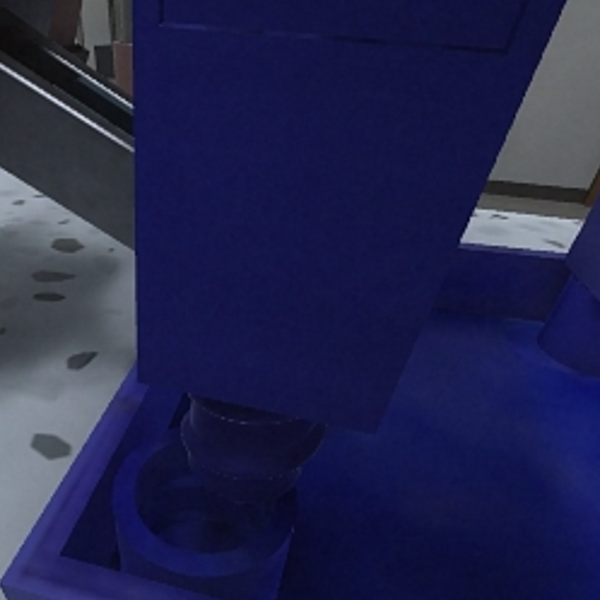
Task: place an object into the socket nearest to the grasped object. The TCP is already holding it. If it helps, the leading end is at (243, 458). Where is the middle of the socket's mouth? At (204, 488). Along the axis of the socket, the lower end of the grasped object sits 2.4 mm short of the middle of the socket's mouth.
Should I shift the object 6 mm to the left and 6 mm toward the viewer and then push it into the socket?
No. Swing the object's top 3° to the left, pivoting on its leading end. Then make that move, and guide it straight in.
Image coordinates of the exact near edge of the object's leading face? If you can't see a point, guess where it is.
(241, 505)
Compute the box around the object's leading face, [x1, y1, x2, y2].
[187, 419, 300, 505]
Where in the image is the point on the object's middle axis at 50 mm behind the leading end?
(301, 168)
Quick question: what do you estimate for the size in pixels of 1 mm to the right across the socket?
5.6
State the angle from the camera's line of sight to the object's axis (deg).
43°
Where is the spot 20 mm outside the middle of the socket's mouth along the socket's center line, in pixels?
(208, 404)
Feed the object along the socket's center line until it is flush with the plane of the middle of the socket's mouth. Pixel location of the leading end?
(242, 467)
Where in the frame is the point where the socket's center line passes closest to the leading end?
(205, 479)
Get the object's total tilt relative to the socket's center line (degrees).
3°
